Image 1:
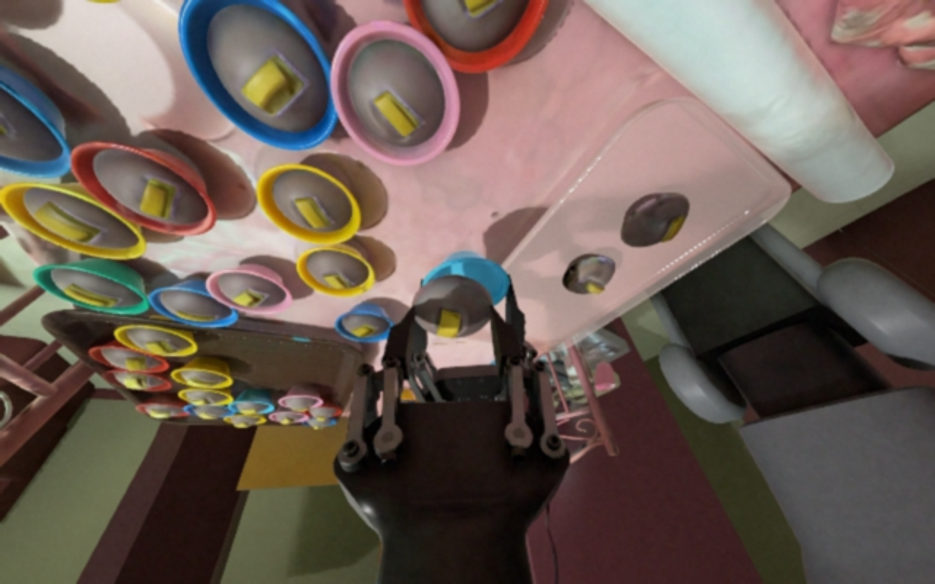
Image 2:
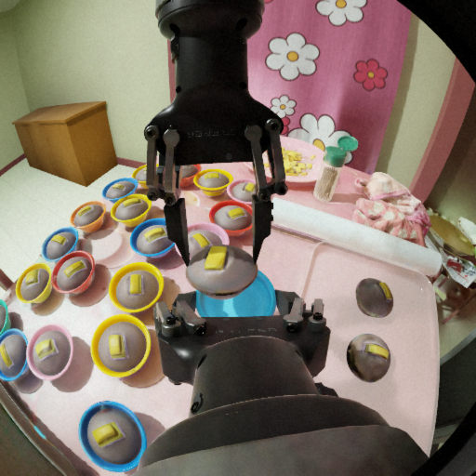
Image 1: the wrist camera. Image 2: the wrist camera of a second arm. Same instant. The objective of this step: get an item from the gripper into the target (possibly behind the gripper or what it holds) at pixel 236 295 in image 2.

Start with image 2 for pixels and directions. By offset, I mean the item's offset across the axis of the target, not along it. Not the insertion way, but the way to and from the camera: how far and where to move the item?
7.0 mm closer to the camera
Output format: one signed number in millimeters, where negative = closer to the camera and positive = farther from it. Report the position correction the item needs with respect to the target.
-7.0
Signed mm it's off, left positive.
12.2 mm
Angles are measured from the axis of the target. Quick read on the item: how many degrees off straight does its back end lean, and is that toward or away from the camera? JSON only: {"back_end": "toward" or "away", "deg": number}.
{"back_end": "away", "deg": 12}
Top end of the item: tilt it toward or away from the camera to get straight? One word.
toward
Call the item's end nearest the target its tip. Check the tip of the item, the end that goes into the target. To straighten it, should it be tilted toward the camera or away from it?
Away from it
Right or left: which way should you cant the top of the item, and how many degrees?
Right, 4 degrees
